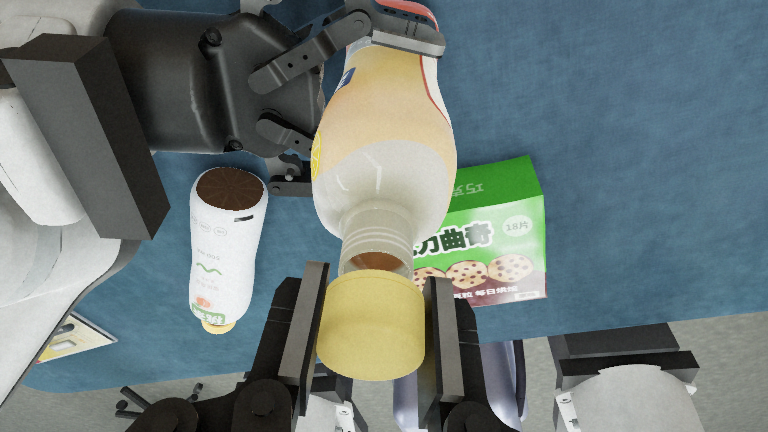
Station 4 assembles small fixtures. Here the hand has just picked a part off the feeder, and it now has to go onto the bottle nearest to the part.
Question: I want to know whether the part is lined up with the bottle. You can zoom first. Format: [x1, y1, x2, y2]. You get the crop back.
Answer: [320, 170, 520, 370]
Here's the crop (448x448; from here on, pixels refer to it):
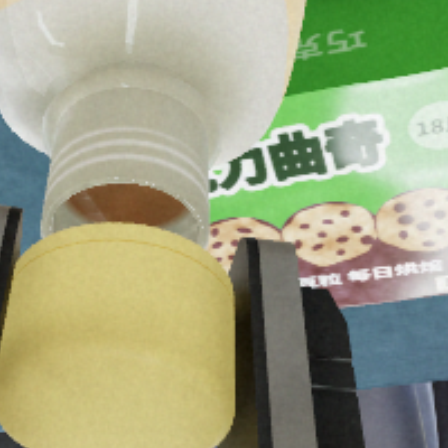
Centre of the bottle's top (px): [124, 234]
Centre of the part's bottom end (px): [121, 293]
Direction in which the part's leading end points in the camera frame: [0.05, -0.68, 0.73]
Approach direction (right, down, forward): [0.04, -0.68, 0.73]
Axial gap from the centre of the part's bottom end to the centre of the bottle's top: 14.4 mm
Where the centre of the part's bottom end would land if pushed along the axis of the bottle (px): [127, 213]
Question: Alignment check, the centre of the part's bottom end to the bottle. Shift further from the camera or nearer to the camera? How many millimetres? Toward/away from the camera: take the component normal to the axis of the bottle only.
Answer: 5.0 mm further
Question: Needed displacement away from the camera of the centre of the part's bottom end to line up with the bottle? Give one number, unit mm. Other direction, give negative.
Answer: 5.0
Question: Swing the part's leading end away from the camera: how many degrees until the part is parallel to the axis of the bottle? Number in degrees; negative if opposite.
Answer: 0.0
